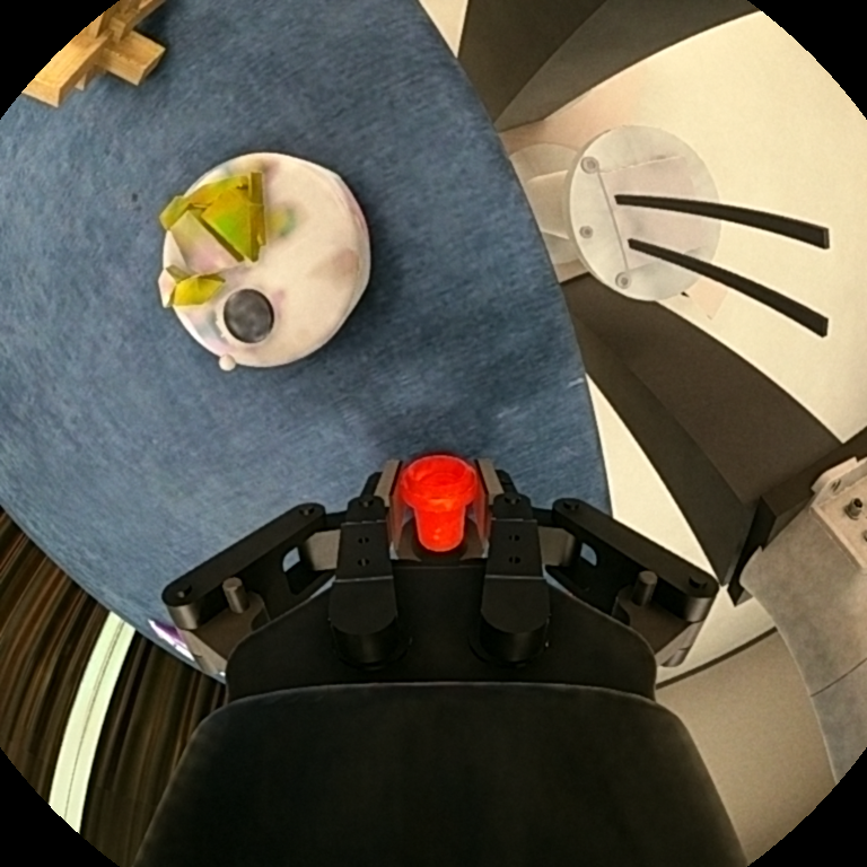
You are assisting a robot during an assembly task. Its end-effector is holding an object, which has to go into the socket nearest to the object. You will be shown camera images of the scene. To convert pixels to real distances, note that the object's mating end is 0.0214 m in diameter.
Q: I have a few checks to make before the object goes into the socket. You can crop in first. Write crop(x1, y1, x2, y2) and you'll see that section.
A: crop(390, 430, 550, 590)
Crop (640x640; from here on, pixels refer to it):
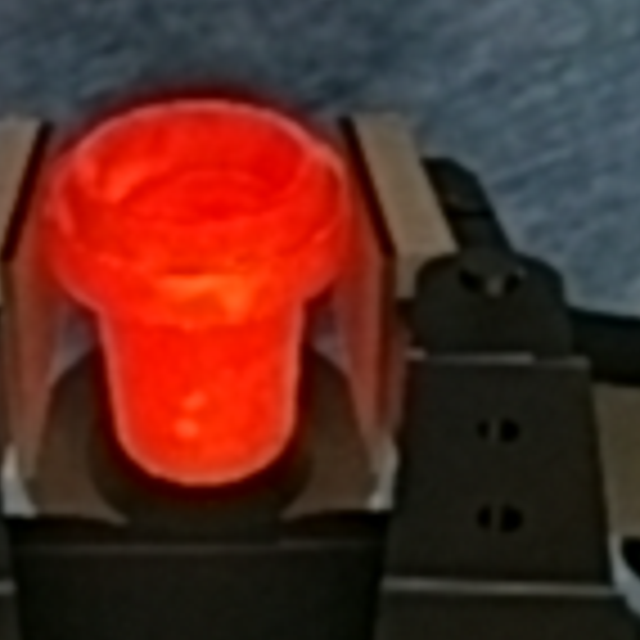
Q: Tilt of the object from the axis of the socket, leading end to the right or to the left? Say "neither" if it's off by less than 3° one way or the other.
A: neither
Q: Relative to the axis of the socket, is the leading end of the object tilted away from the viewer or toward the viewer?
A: toward
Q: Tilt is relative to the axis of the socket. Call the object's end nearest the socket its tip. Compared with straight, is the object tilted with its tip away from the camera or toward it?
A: It's tilted with its tip toward the camera.
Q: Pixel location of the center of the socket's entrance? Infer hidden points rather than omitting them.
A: [200, 448]
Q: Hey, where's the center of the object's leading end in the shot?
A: [205, 433]
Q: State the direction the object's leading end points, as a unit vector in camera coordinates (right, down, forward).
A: [0.04, 0.91, 0.41]
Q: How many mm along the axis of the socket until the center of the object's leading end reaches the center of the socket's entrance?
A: 2.1 mm
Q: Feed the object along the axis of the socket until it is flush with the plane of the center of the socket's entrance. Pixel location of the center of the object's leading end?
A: [205, 445]
